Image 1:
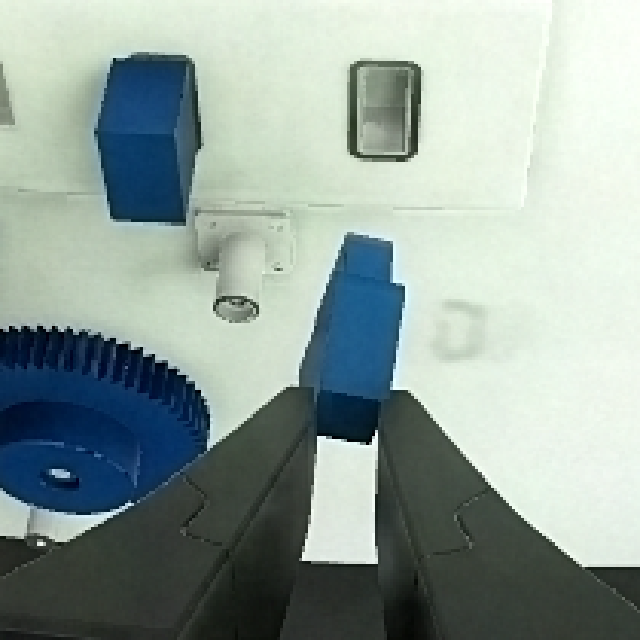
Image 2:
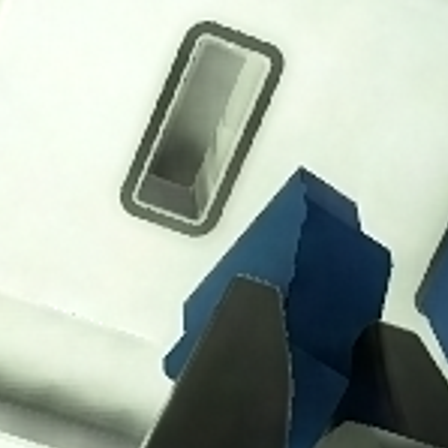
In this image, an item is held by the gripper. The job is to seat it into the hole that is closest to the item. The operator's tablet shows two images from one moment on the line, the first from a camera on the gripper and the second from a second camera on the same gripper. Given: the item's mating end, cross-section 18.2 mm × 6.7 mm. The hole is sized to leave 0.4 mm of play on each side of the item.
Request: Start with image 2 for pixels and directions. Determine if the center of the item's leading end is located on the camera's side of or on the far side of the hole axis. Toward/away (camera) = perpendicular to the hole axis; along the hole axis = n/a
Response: Far side
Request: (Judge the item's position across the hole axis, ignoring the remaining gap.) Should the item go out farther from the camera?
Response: No
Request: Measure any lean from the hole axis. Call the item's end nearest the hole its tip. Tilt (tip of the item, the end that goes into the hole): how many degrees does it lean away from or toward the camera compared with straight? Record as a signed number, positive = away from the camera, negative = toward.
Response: -6°
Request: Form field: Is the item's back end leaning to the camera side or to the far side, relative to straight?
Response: The back end leans 6° to the far side.
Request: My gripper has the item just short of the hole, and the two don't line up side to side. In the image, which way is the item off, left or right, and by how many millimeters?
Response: Right, 2.9 mm
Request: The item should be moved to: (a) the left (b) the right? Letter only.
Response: a
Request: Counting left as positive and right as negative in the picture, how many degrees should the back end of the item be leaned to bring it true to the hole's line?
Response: -5°
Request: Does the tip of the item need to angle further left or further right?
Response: Further left
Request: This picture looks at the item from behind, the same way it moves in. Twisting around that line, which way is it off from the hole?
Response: Clockwise.
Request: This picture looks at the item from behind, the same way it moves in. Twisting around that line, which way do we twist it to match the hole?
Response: Counterclockwise.
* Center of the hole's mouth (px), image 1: [384, 112]
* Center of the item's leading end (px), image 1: [353, 279]
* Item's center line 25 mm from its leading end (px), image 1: [345, 413]
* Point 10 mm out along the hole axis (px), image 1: [382, 158]
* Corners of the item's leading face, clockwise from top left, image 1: [347, 231], [393, 241], [359, 325], [315, 315]
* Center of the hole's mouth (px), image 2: [201, 131]
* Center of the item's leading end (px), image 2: [268, 254]
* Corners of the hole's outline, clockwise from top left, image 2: [203, 36], [268, 61], [199, 222], [135, 199]
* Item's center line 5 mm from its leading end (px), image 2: [272, 280]
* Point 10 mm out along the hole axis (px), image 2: [209, 161]
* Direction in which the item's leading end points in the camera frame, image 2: [-0.06, -0.50, 0.87]
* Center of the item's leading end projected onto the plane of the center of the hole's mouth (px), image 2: [232, 140]
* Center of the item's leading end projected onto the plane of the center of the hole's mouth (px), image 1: [361, 112]
